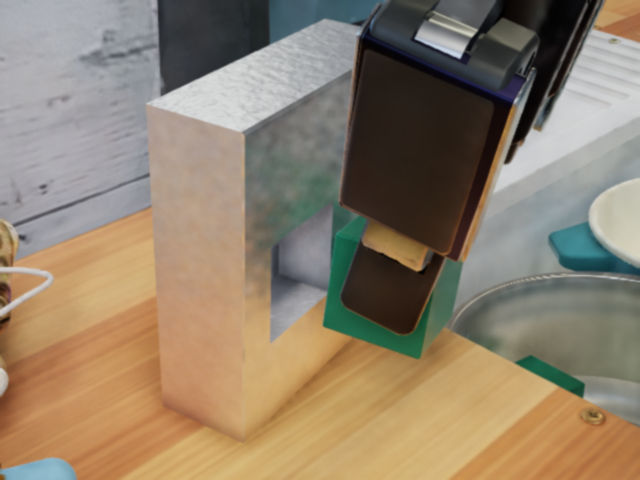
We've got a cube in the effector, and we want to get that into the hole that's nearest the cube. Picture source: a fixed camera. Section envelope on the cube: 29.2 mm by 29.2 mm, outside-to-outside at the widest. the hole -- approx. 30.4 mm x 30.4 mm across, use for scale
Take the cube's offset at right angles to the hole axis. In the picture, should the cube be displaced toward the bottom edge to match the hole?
Yes

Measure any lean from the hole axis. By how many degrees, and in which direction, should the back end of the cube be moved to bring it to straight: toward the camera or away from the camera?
6°, toward the camera

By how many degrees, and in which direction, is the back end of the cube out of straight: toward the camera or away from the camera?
6°, away from the camera

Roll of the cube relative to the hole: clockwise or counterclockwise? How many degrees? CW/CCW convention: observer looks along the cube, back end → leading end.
7° clockwise

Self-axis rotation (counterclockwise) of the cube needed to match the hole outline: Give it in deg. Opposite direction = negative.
7

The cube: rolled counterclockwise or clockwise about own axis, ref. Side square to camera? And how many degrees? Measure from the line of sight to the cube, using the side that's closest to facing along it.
27° counterclockwise

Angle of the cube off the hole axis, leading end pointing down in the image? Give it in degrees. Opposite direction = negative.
2

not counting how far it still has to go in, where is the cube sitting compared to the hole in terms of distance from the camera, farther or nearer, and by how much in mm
farther, 17.6 mm
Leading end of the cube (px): (349, 262)
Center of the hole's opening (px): (302, 271)
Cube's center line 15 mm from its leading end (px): (397, 277)
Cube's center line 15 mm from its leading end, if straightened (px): (395, 278)
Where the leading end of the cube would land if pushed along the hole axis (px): (335, 257)
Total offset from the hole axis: 18.8 mm
